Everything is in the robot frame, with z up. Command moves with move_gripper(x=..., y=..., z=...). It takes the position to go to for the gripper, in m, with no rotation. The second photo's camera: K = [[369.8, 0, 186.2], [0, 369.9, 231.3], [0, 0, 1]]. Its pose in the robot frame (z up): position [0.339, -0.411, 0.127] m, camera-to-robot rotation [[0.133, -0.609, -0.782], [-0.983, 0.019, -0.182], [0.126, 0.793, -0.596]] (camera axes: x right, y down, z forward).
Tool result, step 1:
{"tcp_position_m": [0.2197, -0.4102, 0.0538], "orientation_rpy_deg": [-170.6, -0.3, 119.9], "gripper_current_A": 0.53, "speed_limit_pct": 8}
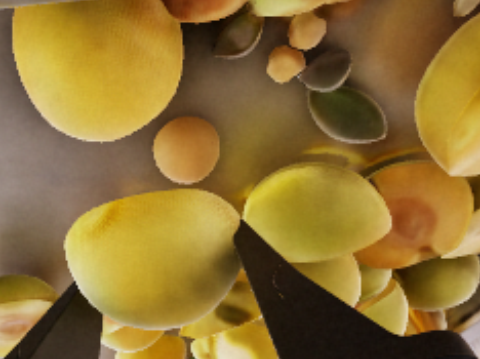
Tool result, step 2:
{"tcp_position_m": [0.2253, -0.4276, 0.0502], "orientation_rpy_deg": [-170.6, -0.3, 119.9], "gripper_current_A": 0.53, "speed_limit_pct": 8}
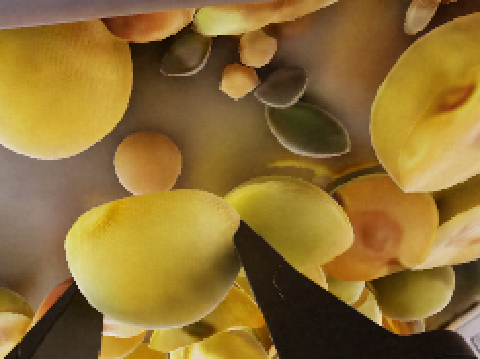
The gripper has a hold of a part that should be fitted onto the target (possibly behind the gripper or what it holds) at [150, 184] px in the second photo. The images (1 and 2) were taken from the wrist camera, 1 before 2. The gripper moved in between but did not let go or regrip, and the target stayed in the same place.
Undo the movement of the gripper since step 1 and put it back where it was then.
move_gripper(x=0.2197, y=-0.4102, z=0.0538)

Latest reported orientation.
[-170.6, -0.3, 119.9]

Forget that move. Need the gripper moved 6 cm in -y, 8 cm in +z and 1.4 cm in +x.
move_gripper(x=0.2393, y=-0.4876, z=0.1302)
